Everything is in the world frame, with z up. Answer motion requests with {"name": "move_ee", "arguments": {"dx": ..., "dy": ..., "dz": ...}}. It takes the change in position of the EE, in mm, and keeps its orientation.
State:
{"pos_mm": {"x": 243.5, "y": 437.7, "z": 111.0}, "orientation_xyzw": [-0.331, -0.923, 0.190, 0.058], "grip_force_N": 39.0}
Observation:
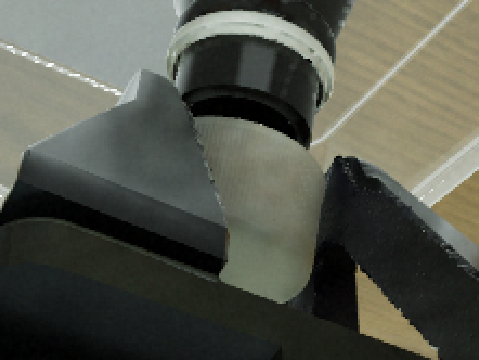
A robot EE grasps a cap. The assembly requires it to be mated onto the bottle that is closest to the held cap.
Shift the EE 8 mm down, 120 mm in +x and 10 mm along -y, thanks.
{"name": "move_ee", "arguments": {"dx": 120.0, "dy": -10.0, "dz": -8.0}}
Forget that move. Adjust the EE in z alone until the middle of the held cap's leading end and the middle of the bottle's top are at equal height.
{"name": "move_ee", "arguments": {"dx": 0.0, "dy": 0.0, "dz": -9.6}}
